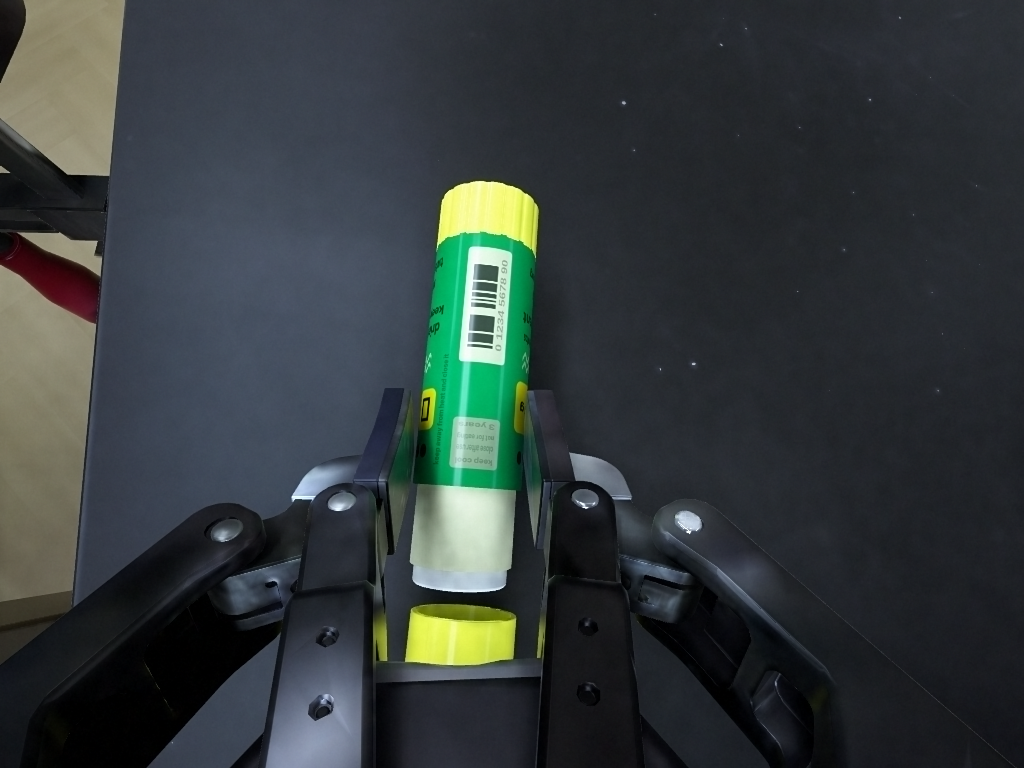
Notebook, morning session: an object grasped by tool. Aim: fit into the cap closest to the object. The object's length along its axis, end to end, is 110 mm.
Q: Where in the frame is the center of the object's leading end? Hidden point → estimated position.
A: [459, 583]
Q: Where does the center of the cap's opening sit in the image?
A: [464, 612]
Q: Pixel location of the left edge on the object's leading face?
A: [412, 580]
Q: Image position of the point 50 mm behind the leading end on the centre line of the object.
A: [474, 398]
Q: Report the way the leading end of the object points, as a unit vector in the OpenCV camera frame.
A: [-0.07, 0.98, -0.21]
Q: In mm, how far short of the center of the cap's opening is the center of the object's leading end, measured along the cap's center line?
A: 9.4 mm
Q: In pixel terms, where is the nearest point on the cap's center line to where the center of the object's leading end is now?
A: [467, 578]
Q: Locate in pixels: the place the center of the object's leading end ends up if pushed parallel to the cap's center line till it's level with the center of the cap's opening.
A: [455, 621]
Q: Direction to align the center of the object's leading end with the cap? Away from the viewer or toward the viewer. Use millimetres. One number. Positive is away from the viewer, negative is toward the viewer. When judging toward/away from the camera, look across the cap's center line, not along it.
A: 16.8
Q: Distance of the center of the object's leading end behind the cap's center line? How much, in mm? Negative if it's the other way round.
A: -16.8
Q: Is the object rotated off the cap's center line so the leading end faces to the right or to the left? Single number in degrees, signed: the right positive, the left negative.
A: 1
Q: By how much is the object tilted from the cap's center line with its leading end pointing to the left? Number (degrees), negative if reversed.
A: -1
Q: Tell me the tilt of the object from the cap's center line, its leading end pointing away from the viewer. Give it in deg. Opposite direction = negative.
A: 4
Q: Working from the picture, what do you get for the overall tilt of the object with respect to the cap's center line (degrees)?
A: 4°
